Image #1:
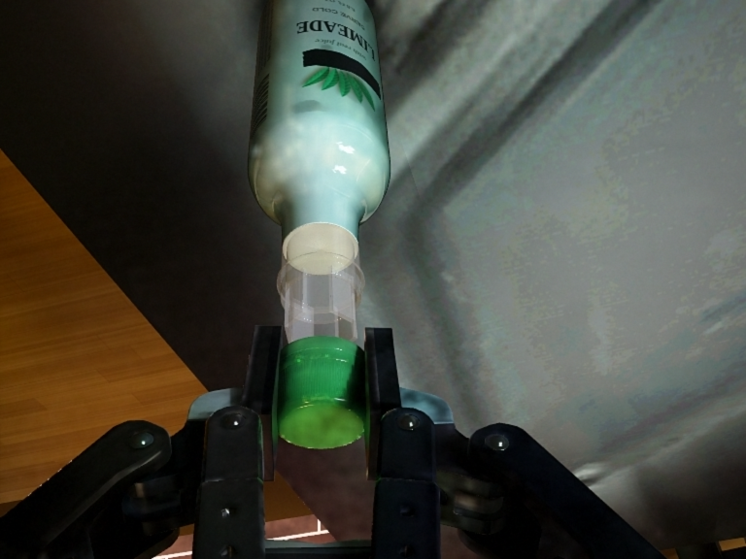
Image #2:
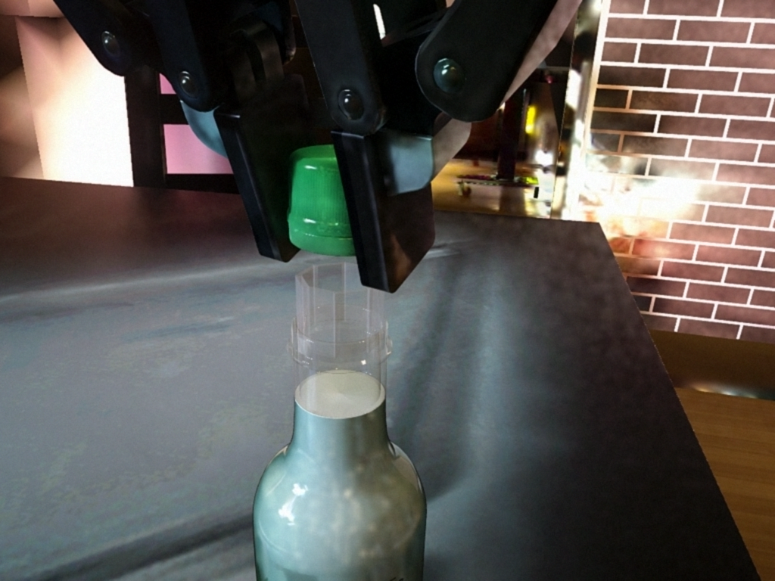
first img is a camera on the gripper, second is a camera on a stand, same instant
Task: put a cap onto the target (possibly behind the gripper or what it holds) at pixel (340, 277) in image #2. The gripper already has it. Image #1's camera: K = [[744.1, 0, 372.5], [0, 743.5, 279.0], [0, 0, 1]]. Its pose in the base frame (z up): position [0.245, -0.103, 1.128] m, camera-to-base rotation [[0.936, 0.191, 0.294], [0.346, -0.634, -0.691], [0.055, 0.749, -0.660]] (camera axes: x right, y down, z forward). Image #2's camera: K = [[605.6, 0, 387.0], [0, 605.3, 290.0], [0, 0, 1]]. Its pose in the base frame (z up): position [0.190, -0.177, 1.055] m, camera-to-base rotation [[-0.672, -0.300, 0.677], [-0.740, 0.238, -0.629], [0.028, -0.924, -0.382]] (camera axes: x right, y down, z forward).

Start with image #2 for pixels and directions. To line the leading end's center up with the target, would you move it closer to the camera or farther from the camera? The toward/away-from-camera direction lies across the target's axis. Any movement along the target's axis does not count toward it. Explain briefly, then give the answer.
Image #2: leading end at (344, 239), target at (340, 277)
Image #1: leading end at (321, 362), target at (321, 332)
Let g be the gap along the axis, d the offset away from image #2's camera, and s the offset to the right in image #2
s ≈ 1.1 mm
In image #2 it looks 8.8 mm out along the axis: 0.93 g + 0.36 d = 8.8
In image #1 it looks 0.0 mm across the axis (right is positive): 0.56 d - 0.83 s = 0.0
Solving: g = 8.8 mm, d = 1.6 mm
Answer: Closer
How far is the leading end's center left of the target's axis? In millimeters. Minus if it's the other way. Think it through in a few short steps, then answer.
Leading end at (344, 239), target at (340, 277)
Gap along the axis ≈ 8.8 mm
Pushed straight on, it lands at (344, 274)
Its miss has a component of 4.6 px right
Scale that way ≈ 4.25 px/mm
Offset = 4.6 / 4.25 = 1.1 mm
Answer: -1.1
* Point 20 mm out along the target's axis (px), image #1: (322, 394)
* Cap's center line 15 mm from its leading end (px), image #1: (321, 411)
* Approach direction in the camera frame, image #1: [-0.06, -0.75, 0.66]
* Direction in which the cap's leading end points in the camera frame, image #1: [-0.05, -0.75, 0.66]
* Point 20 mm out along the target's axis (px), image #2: (339, 192)
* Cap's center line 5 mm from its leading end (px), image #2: (344, 218)
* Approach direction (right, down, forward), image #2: [-0.03, 0.92, 0.38]
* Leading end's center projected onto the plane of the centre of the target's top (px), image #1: (321, 336)
